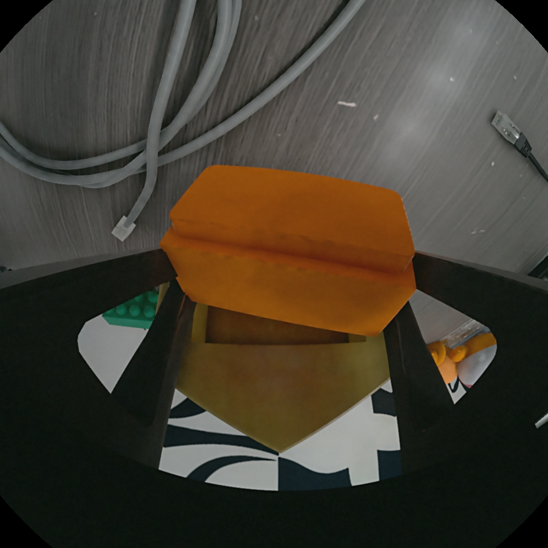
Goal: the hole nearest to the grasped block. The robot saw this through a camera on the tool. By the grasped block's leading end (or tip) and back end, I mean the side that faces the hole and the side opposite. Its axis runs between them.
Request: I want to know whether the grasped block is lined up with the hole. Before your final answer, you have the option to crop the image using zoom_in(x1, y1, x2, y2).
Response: zoom_in(130, 120, 430, 420)
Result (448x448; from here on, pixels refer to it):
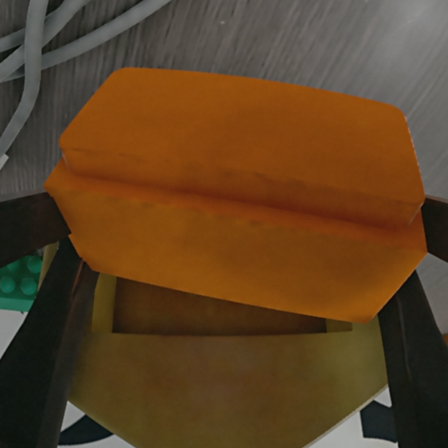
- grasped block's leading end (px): [236, 237]
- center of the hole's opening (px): [223, 267]
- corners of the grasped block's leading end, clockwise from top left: [134, 169], [365, 208], [367, 325], [85, 269]
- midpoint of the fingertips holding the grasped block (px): [235, 214]
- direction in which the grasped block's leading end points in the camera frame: [0.00, 0.60, 0.80]
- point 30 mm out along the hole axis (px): [231, 211]
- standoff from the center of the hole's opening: 10.8 mm
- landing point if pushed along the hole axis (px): [233, 254]
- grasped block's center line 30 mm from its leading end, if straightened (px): [250, 159]
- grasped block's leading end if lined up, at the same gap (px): [225, 251]
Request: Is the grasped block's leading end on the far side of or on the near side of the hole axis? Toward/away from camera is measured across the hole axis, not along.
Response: far side
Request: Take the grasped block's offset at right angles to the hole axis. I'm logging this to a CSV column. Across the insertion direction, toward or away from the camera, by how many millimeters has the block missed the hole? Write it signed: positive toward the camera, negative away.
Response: -4.1
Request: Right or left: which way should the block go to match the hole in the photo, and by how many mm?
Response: Left, 2.0 mm
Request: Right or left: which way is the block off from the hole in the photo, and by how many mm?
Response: Right, 2.0 mm
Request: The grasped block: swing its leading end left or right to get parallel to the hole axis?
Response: left
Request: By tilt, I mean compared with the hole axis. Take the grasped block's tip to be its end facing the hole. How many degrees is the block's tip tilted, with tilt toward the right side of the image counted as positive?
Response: 3°
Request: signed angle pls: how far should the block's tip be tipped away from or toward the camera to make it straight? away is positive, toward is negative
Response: +10°
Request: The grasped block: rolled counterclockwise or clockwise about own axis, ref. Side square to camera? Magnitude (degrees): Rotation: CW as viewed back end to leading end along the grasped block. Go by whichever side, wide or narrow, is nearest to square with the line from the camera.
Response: clockwise, 7°
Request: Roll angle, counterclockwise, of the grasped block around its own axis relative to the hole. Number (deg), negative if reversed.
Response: -13
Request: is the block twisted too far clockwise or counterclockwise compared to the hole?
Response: clockwise
